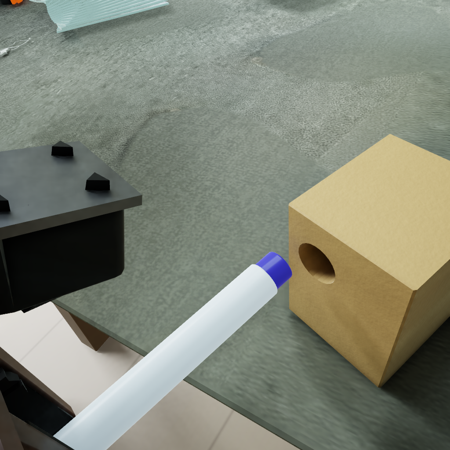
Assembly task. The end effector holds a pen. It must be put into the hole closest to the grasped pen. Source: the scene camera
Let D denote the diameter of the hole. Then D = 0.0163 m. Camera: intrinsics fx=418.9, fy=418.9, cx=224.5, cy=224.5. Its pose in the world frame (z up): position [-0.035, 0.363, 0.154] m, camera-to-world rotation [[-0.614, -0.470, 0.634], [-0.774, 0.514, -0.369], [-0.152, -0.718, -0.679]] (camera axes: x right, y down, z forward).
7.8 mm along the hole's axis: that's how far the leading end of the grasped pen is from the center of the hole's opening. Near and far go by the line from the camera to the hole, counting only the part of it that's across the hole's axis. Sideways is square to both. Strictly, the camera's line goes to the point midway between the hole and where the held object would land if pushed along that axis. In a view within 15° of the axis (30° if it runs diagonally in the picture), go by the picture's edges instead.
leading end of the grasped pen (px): (281, 263)
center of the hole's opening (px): (316, 263)
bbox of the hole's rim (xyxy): [298, 242, 335, 283]
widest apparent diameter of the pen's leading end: 33 px
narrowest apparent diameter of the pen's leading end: 11 px
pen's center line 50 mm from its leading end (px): (166, 365)
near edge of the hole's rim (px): (326, 256)
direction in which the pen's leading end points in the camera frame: [0.74, -0.60, 0.30]
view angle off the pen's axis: 70°
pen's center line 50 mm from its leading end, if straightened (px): (159, 355)
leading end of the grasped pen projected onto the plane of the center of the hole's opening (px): (297, 251)
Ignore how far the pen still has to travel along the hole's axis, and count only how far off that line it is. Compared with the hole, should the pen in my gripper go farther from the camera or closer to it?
It should go closer to the camera.
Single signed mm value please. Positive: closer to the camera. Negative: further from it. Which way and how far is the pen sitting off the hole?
-5.2
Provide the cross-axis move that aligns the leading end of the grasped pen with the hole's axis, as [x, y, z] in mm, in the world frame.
[-8.8, 0.0, 0.7]
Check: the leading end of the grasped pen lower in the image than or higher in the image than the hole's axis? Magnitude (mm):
higher, 7.1 mm
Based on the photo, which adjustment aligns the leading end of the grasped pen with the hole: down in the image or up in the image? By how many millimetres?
down, 7.1 mm
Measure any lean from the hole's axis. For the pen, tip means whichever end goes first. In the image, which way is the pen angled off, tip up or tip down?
Tip up
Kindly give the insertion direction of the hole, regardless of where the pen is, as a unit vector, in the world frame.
[0.00, -1.00, 0.00]
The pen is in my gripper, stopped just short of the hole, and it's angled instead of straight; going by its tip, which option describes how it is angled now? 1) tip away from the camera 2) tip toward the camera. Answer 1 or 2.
2
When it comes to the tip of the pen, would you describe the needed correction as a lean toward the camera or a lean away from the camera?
Away
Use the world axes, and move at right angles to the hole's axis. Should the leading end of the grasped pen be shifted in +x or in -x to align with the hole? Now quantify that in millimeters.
-x, 8.8 mm
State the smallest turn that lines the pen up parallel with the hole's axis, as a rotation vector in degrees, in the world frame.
[6, 0, -1]
